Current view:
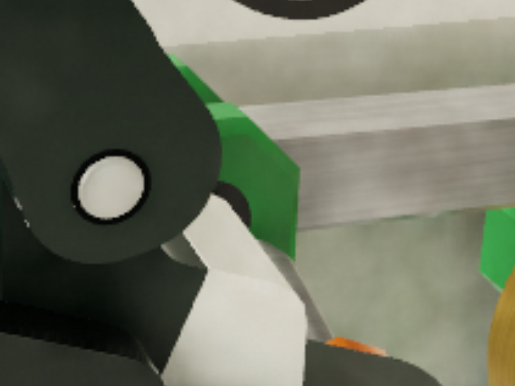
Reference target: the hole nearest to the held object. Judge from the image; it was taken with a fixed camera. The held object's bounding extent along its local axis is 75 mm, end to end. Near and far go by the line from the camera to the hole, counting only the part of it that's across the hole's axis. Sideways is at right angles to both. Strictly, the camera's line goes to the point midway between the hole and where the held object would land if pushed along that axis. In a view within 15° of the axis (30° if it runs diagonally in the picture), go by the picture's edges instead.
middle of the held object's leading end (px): [257, 249]
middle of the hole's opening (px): [209, 224]
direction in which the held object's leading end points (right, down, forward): [-0.26, -0.57, 0.78]
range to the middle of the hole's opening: 21.8 cm
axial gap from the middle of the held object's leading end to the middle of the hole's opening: 0.11 cm
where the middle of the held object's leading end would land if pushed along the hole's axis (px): [253, 246]
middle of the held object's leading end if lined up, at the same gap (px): [212, 227]
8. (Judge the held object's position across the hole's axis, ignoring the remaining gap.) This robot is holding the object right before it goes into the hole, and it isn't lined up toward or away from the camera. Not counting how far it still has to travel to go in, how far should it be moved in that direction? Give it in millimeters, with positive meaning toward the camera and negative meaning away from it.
+6.4 mm
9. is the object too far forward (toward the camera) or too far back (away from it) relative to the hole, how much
too far back, 6.4 mm
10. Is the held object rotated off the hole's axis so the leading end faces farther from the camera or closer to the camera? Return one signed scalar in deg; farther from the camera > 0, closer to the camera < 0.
4
